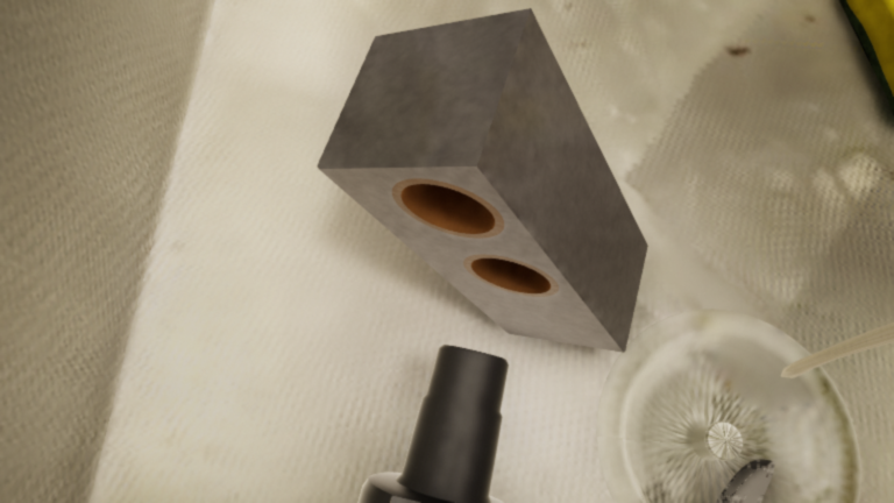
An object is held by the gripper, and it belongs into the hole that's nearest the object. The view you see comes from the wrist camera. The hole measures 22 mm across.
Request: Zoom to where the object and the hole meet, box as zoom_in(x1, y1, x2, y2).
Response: zoom_in(320, 80, 740, 500)
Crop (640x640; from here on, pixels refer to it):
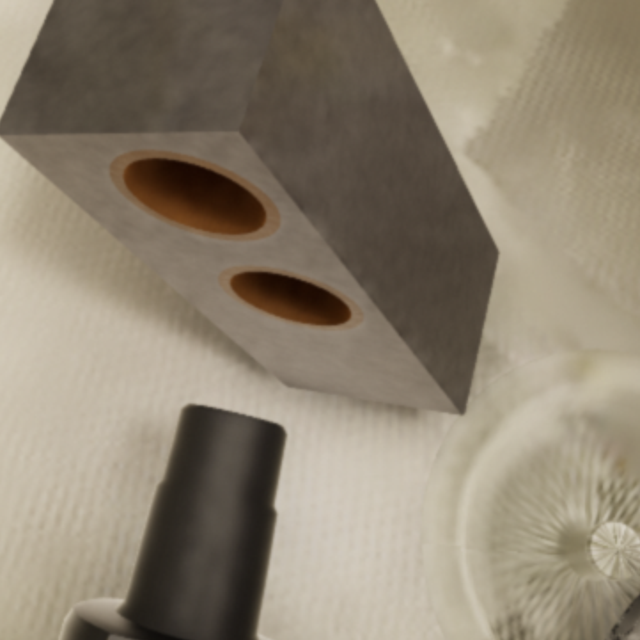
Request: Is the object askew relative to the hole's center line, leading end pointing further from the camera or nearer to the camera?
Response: Nearer
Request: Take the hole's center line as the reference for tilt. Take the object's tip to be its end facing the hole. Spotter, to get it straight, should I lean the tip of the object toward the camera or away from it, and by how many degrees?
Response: Away from the camera, 8°
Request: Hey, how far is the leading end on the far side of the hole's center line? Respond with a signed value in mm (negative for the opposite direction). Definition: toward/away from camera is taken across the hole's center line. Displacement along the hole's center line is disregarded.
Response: -7.8
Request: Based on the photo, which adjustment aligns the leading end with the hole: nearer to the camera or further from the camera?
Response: Further
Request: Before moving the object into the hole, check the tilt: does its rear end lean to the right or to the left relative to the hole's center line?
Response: Right
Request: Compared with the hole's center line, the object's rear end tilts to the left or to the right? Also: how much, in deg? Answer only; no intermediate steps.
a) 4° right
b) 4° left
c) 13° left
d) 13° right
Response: a
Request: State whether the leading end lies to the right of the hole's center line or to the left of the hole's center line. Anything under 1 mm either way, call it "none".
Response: Left
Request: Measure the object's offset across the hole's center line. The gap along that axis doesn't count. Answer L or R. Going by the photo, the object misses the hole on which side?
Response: L
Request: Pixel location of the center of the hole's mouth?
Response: (289,299)
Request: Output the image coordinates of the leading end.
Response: (234,415)
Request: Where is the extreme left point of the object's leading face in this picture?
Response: (181,402)
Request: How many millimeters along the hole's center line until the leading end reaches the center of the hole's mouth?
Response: 24.1 mm
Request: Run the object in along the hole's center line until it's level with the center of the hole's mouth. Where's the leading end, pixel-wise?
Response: (276,279)
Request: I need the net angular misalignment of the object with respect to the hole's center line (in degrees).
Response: 9°
